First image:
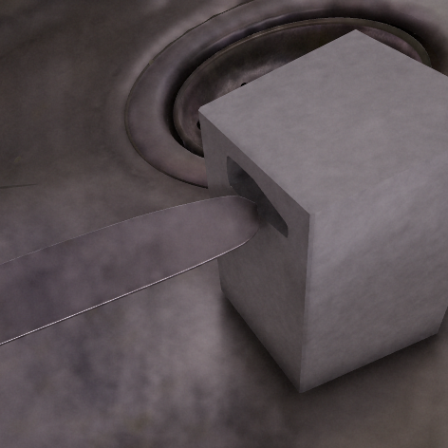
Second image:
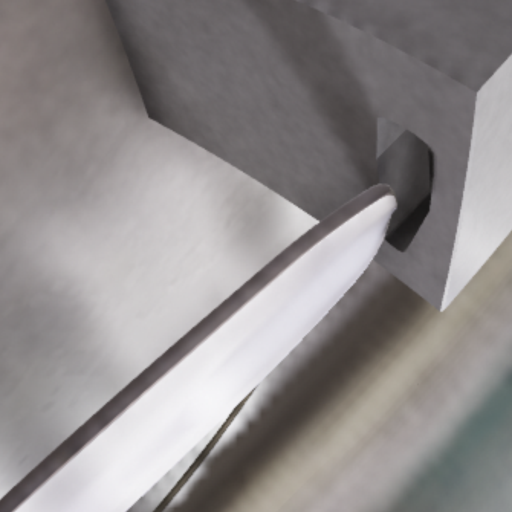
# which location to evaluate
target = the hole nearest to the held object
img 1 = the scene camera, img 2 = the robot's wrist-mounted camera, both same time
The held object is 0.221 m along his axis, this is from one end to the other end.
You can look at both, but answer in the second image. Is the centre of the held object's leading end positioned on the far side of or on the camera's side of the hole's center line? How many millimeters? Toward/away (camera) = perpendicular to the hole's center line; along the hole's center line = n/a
1.9 mm to the far side
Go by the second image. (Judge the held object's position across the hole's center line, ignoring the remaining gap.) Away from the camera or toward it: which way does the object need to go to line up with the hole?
toward
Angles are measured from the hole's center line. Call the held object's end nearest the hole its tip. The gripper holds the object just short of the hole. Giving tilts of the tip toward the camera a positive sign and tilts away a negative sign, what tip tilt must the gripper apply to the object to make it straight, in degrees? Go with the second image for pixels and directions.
+5°
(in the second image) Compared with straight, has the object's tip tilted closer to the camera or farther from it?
Farther from the camera.
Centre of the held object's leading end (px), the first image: (258,207)
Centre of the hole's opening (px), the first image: (255,197)
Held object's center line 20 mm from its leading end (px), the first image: (145,251)
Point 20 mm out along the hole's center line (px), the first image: (146,249)
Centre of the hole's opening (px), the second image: (402,194)
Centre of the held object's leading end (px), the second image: (393,202)
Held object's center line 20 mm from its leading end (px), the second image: (286,315)
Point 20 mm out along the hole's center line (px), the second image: (289,311)
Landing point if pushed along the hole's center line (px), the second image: (395,200)
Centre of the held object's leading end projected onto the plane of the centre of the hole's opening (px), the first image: (260,206)
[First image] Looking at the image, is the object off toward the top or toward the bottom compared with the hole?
It's off toward the bottom of the image.
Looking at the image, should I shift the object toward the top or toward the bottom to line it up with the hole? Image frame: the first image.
Shift it toward the top of the image.
